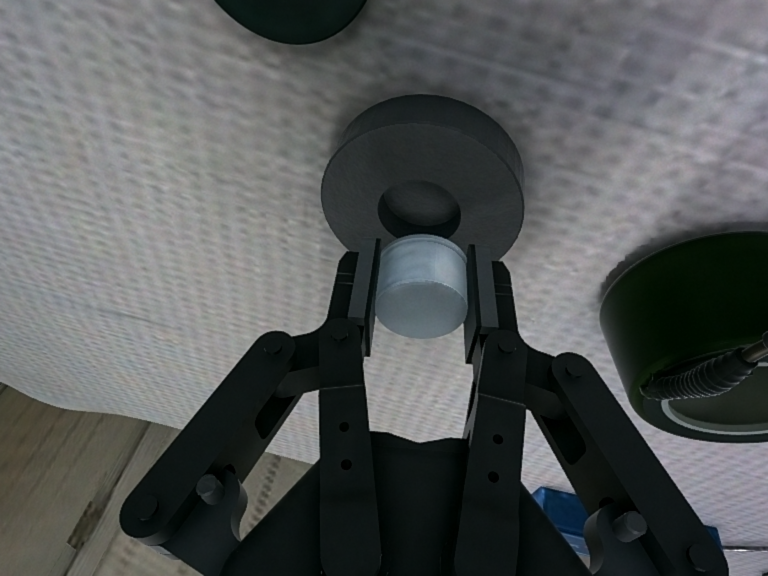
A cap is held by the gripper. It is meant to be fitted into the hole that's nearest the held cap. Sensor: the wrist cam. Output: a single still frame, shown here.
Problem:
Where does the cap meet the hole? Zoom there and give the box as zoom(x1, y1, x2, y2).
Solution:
zoom(340, 130, 570, 360)
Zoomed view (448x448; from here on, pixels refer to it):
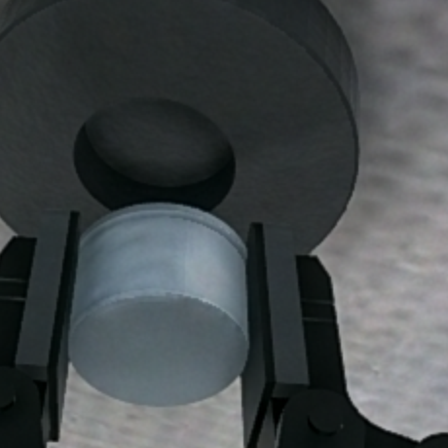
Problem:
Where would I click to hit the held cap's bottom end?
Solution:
(159, 269)
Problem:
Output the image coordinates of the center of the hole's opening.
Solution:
(153, 165)
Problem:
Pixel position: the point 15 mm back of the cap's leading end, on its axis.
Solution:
(157, 328)
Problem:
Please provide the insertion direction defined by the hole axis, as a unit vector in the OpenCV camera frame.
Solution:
[0.19, -0.75, 0.63]
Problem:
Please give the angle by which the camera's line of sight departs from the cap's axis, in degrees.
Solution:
45.7
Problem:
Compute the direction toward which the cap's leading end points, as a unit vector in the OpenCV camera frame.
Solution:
[0.08, -0.74, 0.66]
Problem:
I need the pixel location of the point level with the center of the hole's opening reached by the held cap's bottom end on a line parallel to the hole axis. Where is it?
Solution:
(179, 166)
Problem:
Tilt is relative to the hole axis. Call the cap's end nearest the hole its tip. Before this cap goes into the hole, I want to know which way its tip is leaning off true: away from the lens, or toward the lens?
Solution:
Away from the lens
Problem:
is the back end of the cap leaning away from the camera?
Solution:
no
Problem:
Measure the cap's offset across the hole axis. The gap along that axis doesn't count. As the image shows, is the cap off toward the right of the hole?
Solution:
Yes
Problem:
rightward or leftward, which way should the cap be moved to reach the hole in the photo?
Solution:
leftward
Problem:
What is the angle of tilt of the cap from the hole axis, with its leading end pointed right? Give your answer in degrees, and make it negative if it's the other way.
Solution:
-6.2
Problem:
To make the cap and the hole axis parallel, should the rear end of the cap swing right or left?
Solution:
left
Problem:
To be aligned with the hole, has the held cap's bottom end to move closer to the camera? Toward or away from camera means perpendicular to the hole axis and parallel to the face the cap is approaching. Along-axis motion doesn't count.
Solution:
no
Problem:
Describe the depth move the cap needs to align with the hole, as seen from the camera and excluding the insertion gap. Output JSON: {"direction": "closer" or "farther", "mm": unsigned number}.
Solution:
{"direction": "farther", "mm": 1}
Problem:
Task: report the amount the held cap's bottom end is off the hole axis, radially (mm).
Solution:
6
